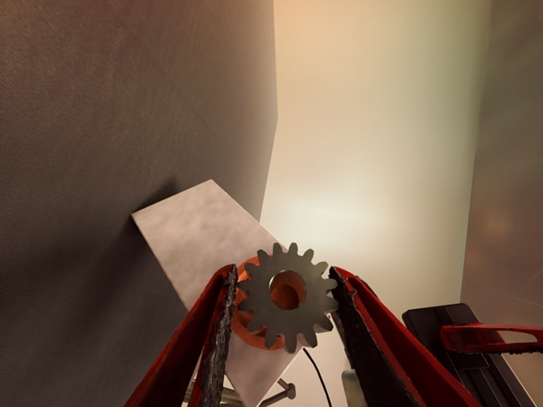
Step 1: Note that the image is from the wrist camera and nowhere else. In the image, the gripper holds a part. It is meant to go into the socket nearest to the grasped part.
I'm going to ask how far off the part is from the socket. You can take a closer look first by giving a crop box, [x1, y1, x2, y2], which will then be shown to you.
[180, 167, 420, 407]
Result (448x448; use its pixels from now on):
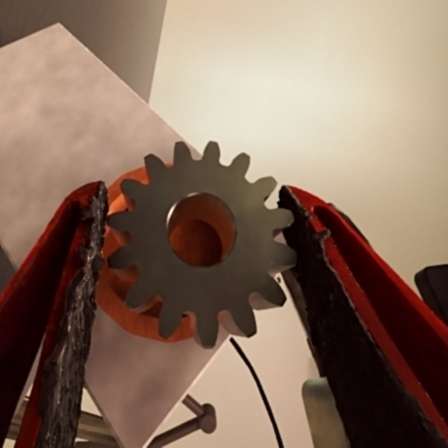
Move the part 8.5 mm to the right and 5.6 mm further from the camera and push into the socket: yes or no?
No. That move goes the wrong way. Swing the part's tail end 10.2° further from the camera, pivoting on its leading end. Move the part 8.5 mm to the left and 5.6 mm further from the camera. Then slide it straight in.
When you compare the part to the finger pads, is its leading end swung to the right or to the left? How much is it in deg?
0.9° right
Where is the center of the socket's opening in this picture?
(168, 238)
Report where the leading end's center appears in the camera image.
(195, 247)
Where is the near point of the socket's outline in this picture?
(146, 316)
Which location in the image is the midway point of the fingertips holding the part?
(194, 206)
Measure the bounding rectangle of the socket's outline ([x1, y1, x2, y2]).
[99, 175, 235, 318]
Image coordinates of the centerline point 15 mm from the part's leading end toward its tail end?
(198, 237)
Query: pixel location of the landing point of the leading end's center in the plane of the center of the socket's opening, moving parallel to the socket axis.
(189, 264)
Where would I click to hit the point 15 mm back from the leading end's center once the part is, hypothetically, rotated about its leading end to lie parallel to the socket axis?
(202, 226)
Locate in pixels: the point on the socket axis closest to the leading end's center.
(171, 219)
